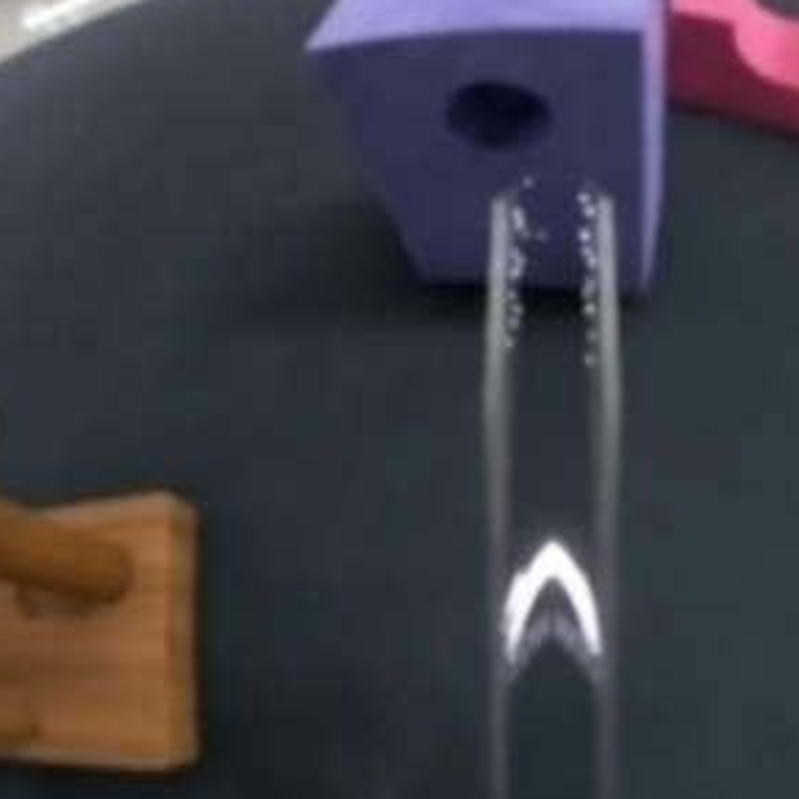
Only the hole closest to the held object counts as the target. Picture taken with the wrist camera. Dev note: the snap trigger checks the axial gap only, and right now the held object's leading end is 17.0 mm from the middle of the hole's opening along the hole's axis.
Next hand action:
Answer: Swing the held object's back end 10° left, pivoting on its leading end. Shift the held object 14.5 mm left and 2.8 mm towards the camera. Then guide it straight in.

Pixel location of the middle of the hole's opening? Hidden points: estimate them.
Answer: x=497, y=117

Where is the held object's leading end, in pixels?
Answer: x=552, y=207

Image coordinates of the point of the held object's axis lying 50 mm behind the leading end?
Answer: x=551, y=465

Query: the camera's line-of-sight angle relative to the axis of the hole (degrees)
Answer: 44°

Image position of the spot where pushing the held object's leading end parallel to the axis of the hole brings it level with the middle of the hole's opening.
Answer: x=568, y=145
